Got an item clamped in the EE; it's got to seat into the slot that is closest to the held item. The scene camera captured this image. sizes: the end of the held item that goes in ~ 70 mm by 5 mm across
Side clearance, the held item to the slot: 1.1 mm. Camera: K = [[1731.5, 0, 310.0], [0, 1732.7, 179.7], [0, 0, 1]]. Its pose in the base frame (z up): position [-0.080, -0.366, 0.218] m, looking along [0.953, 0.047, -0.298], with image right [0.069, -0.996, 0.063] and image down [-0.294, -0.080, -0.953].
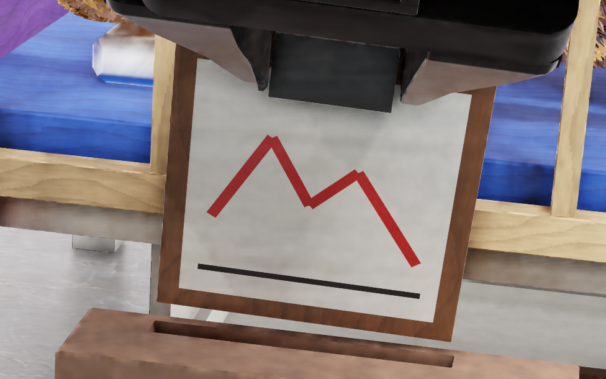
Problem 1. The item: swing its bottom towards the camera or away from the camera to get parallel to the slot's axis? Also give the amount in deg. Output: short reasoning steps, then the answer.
If it were straight, the item would be seen about 68° from end-on
It's seen about 56° from end-on
Its tail end leans 68 - 56 = 12° towards the camera, so its bottom points away from the camera
So: Towards, 12 deg
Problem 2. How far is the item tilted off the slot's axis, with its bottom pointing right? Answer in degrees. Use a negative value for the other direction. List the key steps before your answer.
Bottom at [304, 316]
50 mm back along its center line: [327, 131]
If it were straight, that would be at [317, 112]
The difference has a component of 10.9 px right
At about 4.44 px/mm, that's 10.9 / 4.44 = 2.5 mm
Its tail end leans asin(2.5 / 50) = 3° that way, so its bottom points left
So: -3
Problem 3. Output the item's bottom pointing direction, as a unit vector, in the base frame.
[0.21, 0.06, -0.98]
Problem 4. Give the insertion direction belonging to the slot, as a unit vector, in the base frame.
[0.00, 0.00, -1.00]
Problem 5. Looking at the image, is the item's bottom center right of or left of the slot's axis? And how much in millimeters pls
Right, 0.5 mm
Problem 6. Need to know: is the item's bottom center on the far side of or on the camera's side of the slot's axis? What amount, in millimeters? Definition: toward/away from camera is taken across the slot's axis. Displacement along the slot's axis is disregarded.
Far side, 2.8 mm
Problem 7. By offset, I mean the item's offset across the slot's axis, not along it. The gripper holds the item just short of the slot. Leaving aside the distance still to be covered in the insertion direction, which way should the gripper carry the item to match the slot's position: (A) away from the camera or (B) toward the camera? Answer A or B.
B
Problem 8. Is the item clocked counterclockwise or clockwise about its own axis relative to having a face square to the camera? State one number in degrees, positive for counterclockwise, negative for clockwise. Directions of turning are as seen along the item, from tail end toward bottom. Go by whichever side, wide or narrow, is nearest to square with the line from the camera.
-1
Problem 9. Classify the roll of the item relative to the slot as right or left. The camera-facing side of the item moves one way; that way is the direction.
Right
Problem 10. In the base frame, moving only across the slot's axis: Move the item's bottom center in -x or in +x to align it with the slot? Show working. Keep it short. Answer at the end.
Move right ≈ -0.5 mm, along [0.05, -1.00, 0.00]
Move away from the camera ≈ -2.8 mm, along [1.00, 0.05, 0.00]
x: -0.5 × 0.05 + -2.8 × 1.0 = -2.8 mm
So: -x
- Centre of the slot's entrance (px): [300, 343]
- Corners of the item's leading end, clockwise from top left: [160, 291], [450, 330], [449, 342], [157, 302]
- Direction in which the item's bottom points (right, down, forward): [-0.11, 0.86, 0.50]
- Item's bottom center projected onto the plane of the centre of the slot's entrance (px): [302, 339]
